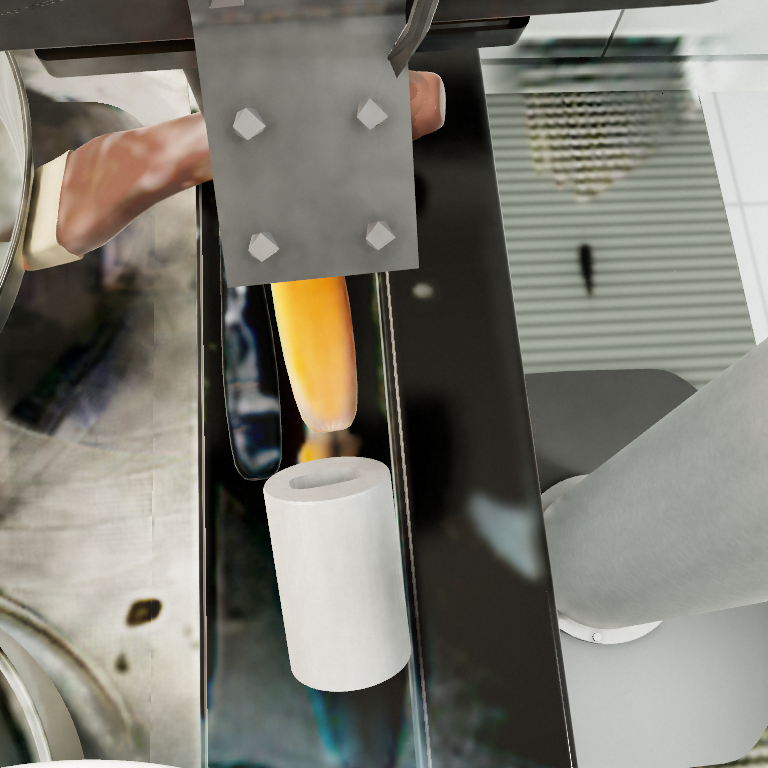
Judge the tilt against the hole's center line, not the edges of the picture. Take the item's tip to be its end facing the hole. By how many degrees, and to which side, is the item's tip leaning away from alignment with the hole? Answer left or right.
2 degrees, right
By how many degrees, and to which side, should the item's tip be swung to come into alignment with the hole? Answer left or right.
2 degrees, left
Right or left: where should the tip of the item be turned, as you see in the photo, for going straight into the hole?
left
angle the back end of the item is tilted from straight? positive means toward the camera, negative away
-13°
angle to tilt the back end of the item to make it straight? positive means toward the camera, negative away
+13°
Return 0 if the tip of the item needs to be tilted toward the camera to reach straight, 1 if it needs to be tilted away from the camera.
1
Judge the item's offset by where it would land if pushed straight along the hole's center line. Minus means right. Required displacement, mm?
2.9 mm
